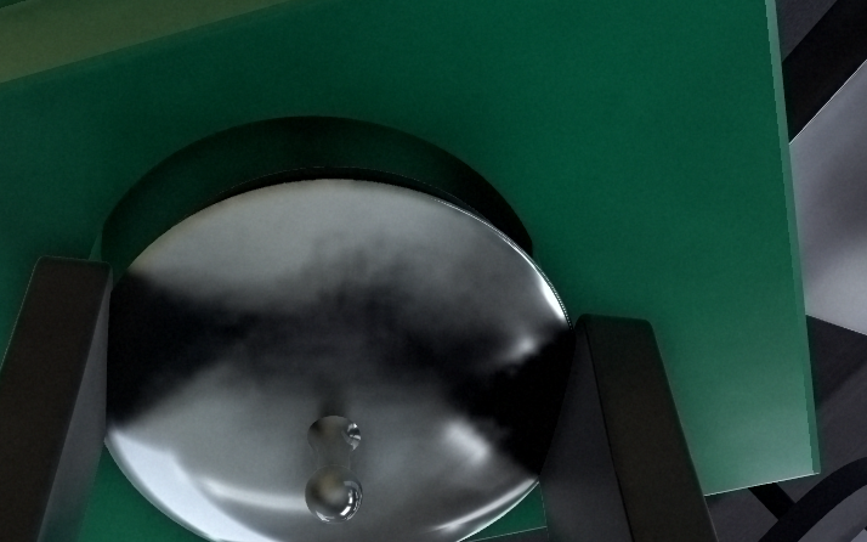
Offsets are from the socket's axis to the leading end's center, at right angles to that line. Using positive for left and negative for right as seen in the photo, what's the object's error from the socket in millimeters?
-2.3 mm
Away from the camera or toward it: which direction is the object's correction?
Away from the camera.
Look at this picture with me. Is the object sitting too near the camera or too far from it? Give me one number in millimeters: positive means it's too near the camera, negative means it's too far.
+2.8 mm
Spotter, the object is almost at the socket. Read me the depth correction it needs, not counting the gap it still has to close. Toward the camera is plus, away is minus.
-2.8 mm
